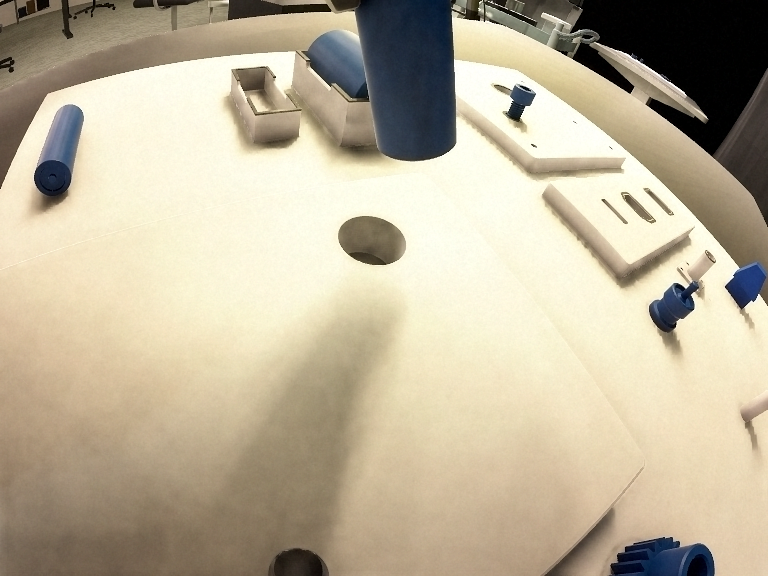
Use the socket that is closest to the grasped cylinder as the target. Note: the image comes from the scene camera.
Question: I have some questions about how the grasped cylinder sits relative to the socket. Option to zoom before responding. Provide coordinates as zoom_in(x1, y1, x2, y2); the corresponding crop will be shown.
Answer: zoom_in(240, 0, 660, 420)
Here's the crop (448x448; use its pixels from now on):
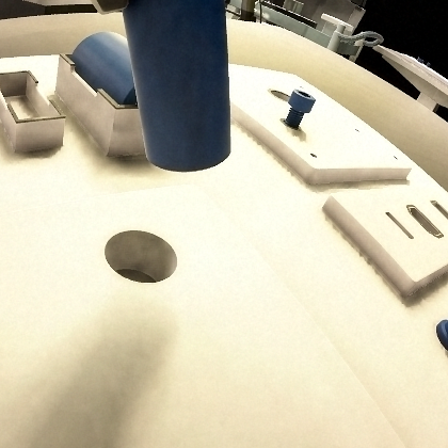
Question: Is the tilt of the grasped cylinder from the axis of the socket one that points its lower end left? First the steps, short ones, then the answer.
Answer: Lower end at [188, 151]
20 mm back along its center line: [178, 51]
If it were straight, that would be at [219, 54]
The difference has a component of 40.3 px left
At about 6.08 px/mm, that's 40.3 / 6.08 = 6.6 mm
Its top leans asin(6.6 / 20) = 19° that way, so its lower end points right
=> No
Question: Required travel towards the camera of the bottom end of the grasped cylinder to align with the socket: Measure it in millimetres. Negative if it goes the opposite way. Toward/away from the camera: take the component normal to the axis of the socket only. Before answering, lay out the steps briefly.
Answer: Lower end at [188, 151], socket at [141, 254]
Gap along the axis ≈ 27.0 mm
Pushed straight in, it lands at [157, 252]
Its miss has a component of 6.7 px farther from the camera
Scale that way ≈ 2.92 px/mm
Offset = 6.7 / 2.92 = 2.3 mm
=> 2.3
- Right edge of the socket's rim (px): [177, 265]
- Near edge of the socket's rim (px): [133, 280]
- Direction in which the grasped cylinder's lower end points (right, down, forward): [0.13, 0.63, 0.77]
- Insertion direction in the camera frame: [-0.21, 0.61, 0.76]
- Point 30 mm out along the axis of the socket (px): [173, 138]
